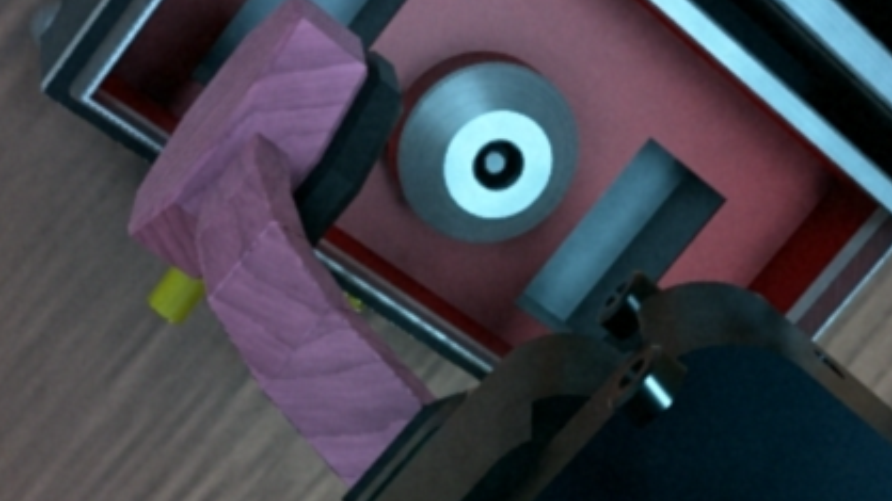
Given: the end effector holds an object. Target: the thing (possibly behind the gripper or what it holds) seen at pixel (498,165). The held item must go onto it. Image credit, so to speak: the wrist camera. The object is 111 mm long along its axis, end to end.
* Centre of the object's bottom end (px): [458, 254]
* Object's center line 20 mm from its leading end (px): [470, 296]
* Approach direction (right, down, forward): [-0.27, -0.42, 0.86]
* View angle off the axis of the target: 24 deg
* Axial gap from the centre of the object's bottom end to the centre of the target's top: 26.8 mm
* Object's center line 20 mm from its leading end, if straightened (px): [486, 296]
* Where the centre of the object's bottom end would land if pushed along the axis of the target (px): [425, 206]
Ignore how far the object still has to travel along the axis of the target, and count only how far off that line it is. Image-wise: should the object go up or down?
Up
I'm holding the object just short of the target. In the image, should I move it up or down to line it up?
up
